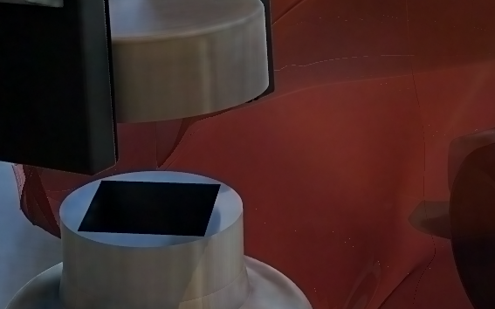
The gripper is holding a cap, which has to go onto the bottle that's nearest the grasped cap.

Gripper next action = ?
Tilt the cap's tail end 6 degrees towards the camera, pivoting on its leading end. Shift the cap 7.4 mm away from the camera. Then guide it straight on.
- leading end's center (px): (145, 89)
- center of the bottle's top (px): (150, 207)
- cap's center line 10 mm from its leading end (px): (140, 28)
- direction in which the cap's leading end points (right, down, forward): [0.09, 0.97, 0.24]
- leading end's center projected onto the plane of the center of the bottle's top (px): (151, 225)
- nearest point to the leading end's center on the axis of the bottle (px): (144, 74)
